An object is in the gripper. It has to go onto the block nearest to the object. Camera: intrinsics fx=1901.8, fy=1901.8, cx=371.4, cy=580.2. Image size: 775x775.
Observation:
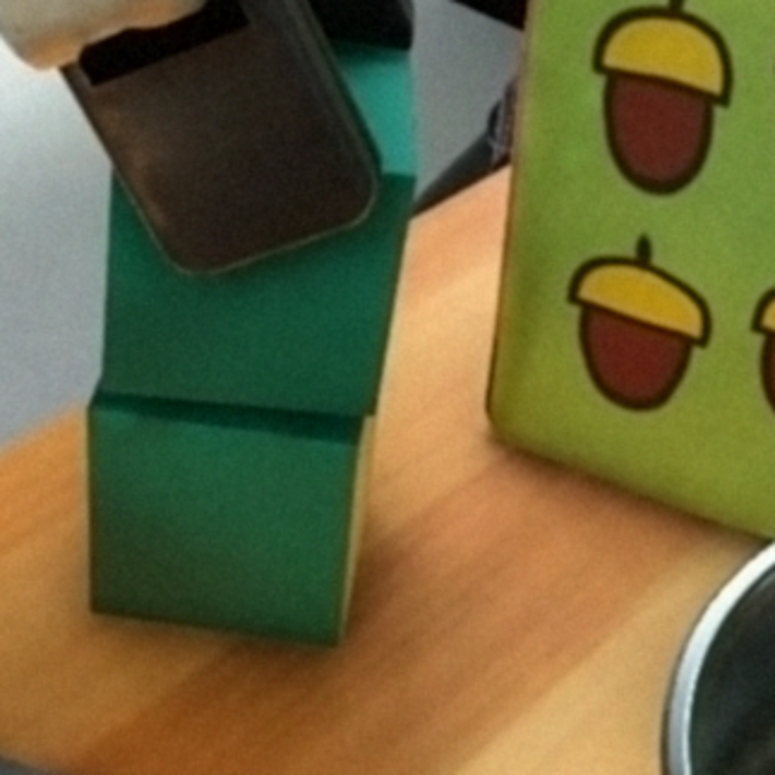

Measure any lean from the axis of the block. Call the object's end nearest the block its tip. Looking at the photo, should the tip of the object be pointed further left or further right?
It should be pointed further right.

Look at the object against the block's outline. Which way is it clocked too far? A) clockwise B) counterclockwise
B

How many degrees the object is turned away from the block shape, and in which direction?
7.9° counterclockwise

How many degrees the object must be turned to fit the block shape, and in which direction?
7.9° clockwise

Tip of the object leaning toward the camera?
No
